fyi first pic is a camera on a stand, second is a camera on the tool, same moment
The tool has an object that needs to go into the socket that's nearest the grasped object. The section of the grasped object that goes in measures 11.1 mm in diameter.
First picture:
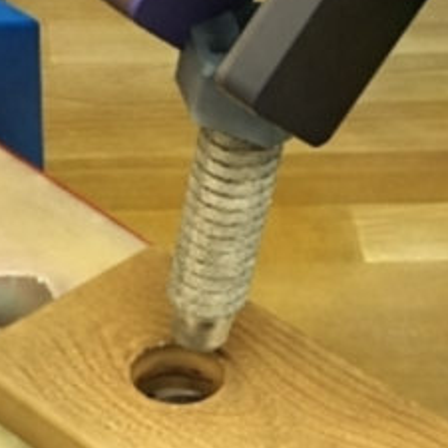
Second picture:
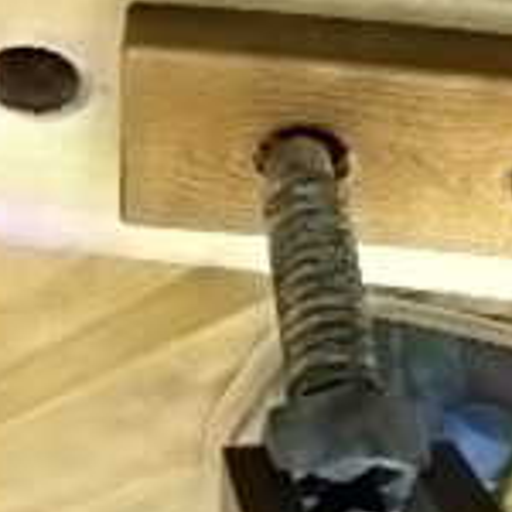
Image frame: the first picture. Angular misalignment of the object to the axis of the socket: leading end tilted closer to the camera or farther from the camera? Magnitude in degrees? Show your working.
If it were straight, the object would be seen about 51° from end-on
It's seen about 48° from end-on
Its tail end leans 51 - 48 = 3° closer to the camera, so its leading end points farther from the camera
So: 3° farther

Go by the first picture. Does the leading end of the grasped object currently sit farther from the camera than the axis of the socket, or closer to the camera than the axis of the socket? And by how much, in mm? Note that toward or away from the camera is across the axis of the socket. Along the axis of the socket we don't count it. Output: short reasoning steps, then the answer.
The first picture: leading end at [198, 334], socket at [178, 371]
The second picture: leading end at [296, 154], socket at [302, 160]
Let g be the gap along the axis, d the offset away from the first picture's camera, and s the offset to the right in the first picture
s ≈ 2.7 mm
In the first picture it looks 5.5 mm out along the axis: 0.77 g + 0.64 d = 5.5
In the second picture it looks -0.7 mm out along the axis: 0.79 g - 0.49 d - 0.38 s = -0.7
Solving: g = 3.3 mm, d = 4.6 mm
So: 4.6 mm farther

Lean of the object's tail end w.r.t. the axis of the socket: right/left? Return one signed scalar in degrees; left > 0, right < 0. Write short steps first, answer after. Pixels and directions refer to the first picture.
Leading end at [198, 334]
30 mm back along its center line: [233, 170]
If it were straight, that would be at [203, 159]
The difference has a component of 29.7 px right
At about 7.48 px/mm, that's 29.7 / 7.48 = 4.0 mm
Its tail end leans asin(4.0 / 30) = 8° that way, so its leading end points left
So: -8

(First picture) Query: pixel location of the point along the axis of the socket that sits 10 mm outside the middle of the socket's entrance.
[179, 316]

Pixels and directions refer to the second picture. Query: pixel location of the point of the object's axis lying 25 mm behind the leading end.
[321, 309]

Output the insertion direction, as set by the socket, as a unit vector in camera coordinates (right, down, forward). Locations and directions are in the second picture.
[0.13, -0.85, 0.52]

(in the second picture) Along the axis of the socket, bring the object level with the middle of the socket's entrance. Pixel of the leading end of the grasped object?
[297, 135]

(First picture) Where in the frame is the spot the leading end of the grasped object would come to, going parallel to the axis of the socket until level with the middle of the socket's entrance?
[197, 352]
